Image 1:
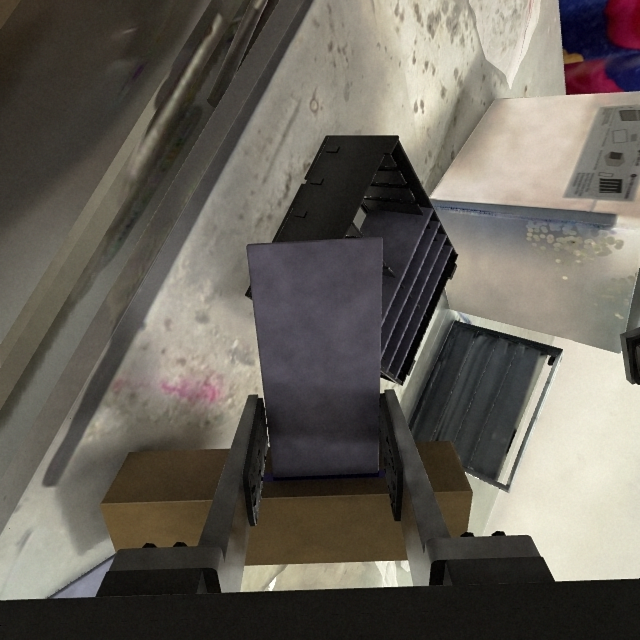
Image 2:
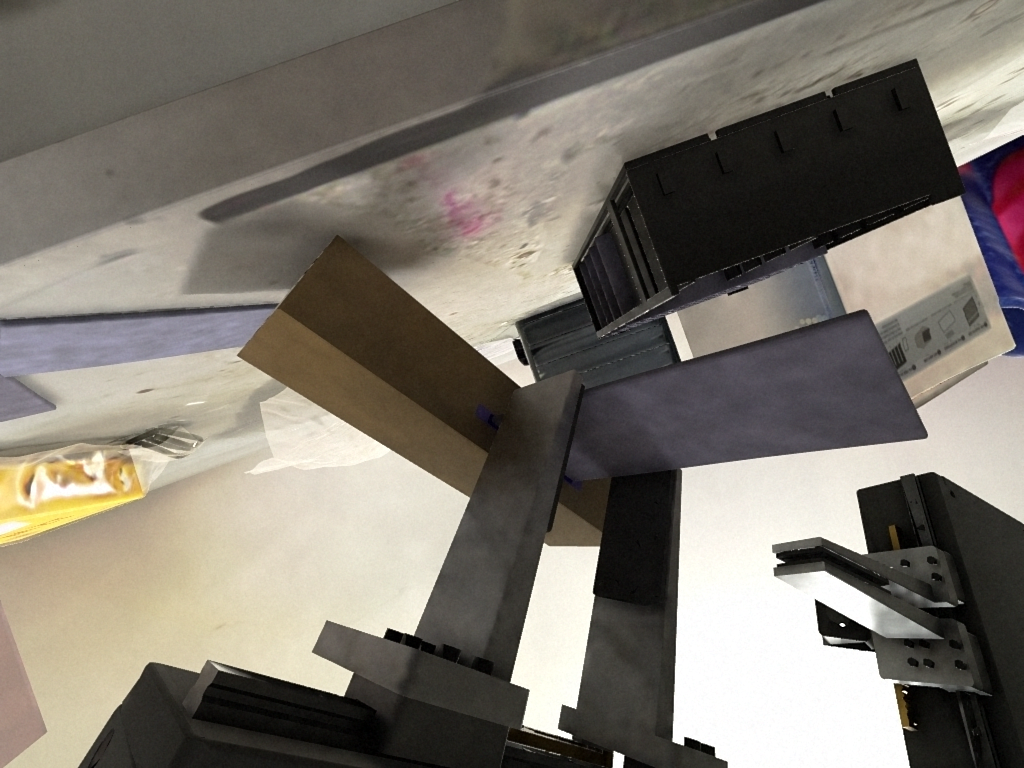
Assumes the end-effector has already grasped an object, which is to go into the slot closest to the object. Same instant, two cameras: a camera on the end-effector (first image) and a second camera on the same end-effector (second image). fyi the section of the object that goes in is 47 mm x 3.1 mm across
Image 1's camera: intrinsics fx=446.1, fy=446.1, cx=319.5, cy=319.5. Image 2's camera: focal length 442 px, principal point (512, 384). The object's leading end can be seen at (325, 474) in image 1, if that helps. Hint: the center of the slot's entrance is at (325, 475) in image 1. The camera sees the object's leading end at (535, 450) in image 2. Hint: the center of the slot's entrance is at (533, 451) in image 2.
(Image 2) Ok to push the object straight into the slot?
Yes. It's lined up and straight, so guide it straight in.
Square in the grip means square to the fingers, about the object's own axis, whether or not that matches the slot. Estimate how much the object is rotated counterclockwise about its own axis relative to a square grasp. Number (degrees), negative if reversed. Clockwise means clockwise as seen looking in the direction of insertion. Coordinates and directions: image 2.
+1
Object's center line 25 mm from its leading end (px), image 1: (323, 429)
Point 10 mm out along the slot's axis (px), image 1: (325, 458)
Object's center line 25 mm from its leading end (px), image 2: (588, 440)
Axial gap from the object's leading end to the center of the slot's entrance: 0.8 mm
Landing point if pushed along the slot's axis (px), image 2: (533, 451)
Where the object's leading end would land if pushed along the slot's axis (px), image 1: (325, 475)
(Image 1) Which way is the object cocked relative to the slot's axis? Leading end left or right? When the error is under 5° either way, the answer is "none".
none
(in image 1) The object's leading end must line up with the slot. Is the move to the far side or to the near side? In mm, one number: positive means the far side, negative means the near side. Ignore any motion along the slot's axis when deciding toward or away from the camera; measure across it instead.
0.0
